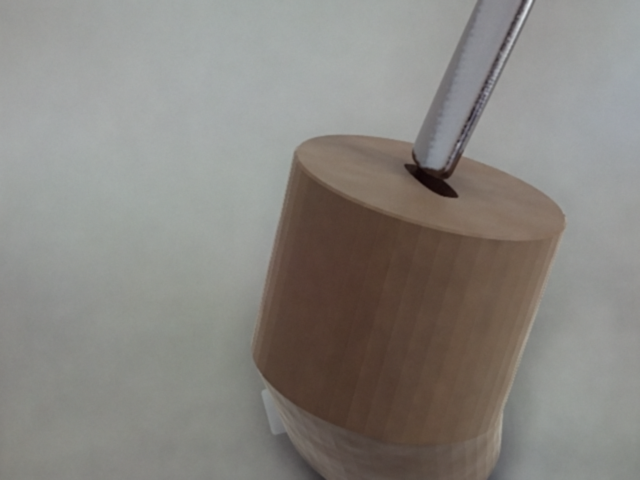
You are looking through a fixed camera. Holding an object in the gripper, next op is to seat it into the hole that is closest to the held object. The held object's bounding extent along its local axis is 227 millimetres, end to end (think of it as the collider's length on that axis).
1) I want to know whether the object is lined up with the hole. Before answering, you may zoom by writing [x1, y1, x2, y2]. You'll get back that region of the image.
[310, 0, 600, 290]
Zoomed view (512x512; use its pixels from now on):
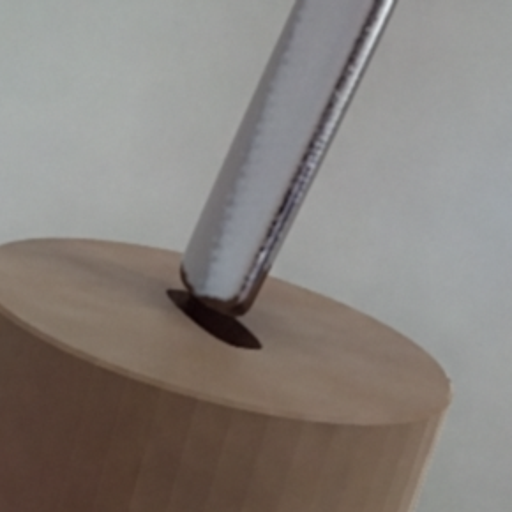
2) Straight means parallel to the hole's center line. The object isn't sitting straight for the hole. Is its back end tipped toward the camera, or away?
Away
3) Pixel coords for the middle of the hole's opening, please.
(212, 318)
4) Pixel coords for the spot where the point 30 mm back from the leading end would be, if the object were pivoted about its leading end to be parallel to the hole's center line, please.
(269, 78)
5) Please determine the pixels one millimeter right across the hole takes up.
7.6
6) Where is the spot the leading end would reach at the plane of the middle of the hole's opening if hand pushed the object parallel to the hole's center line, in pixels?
(204, 310)
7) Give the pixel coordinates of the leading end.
(207, 299)
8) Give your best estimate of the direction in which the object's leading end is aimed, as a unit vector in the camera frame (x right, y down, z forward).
[-0.38, 0.88, 0.29]
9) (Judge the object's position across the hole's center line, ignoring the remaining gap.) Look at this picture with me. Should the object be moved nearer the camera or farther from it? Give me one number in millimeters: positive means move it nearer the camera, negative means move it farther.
+3 mm
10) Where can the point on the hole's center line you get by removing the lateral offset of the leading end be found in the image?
(215, 307)
